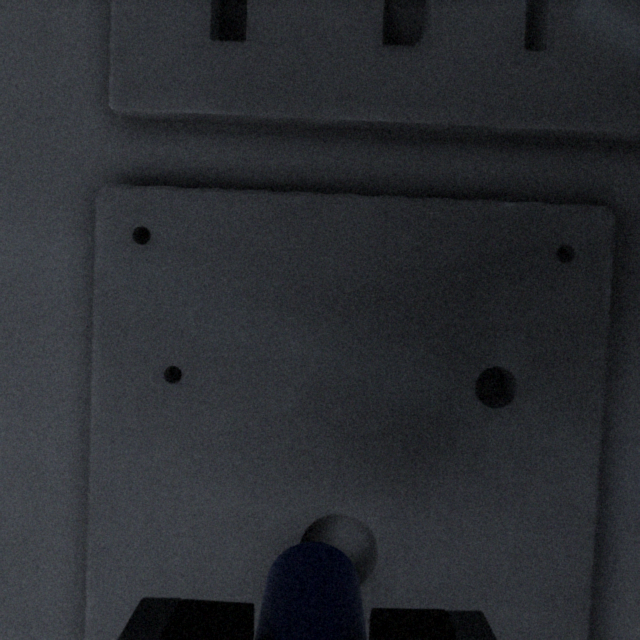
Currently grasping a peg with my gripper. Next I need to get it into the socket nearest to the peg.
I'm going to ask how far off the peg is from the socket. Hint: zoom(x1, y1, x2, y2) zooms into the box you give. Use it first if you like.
zoom(170, 380, 430, 640)
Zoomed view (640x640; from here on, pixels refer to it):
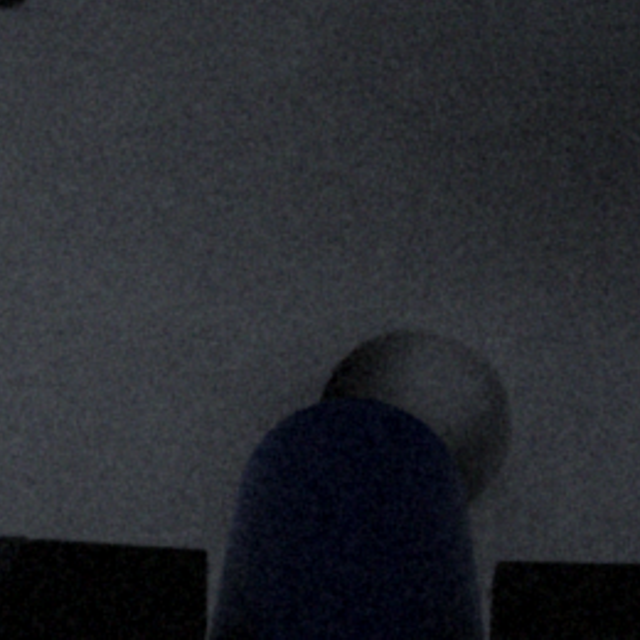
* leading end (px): (351, 508)
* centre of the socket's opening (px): (415, 425)
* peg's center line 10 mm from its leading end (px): (349, 583)
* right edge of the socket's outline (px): (512, 422)
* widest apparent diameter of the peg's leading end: 231 px
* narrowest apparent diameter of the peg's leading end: 225 px
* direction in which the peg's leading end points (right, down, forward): [0.00, -0.05, 1.00]
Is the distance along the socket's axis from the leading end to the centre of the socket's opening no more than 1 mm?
no
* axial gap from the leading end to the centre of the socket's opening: 29.3 mm
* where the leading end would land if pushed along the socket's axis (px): (353, 353)
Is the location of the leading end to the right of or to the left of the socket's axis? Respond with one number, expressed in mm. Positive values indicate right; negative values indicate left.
-5.2
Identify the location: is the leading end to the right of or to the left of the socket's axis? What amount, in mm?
5.2 mm left
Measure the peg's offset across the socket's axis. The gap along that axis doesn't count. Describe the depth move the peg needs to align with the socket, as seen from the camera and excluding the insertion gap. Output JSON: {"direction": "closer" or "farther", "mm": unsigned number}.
{"direction": "farther", "mm": 6.7}
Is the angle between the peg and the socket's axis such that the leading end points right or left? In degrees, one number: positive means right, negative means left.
1
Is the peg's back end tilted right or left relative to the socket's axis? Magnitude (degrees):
1 degree left
